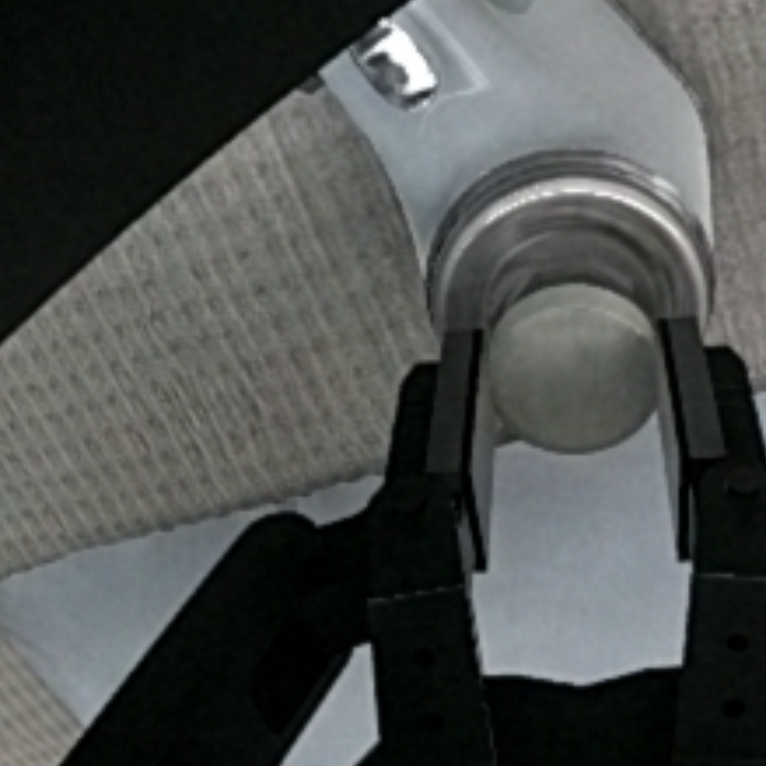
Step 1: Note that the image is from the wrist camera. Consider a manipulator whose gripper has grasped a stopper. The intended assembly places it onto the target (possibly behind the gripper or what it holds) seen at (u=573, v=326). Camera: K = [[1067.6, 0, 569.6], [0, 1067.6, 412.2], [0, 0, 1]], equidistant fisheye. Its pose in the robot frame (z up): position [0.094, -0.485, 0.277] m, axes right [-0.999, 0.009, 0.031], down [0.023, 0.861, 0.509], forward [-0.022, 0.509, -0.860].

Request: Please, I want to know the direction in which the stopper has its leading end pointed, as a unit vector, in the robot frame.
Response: [-0.02, -0.07, -1.00]
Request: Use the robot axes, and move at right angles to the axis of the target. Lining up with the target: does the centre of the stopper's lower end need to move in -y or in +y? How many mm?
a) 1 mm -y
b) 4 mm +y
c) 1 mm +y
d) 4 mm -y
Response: d
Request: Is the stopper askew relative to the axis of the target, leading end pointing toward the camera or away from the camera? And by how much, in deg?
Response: Toward, 4°
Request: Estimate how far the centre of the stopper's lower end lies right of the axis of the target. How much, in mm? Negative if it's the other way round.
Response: 0
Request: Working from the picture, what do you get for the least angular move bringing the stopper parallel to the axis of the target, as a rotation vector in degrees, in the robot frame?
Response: [4, -1, 0]
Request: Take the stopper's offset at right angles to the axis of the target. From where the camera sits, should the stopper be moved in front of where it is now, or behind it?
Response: in front
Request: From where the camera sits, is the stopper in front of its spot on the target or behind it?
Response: behind
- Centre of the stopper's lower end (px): (573, 360)
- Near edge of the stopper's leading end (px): (567, 284)
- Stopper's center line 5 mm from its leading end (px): (574, 375)
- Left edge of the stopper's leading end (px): (488, 365)
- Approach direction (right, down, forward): [-0.03, -0.51, 0.86]
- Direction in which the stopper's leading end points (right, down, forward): [-0.01, -0.57, 0.82]
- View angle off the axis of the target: 26°
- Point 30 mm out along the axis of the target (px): (580, 411)
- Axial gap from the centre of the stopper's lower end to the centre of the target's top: 5 mm
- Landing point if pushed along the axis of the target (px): (572, 346)
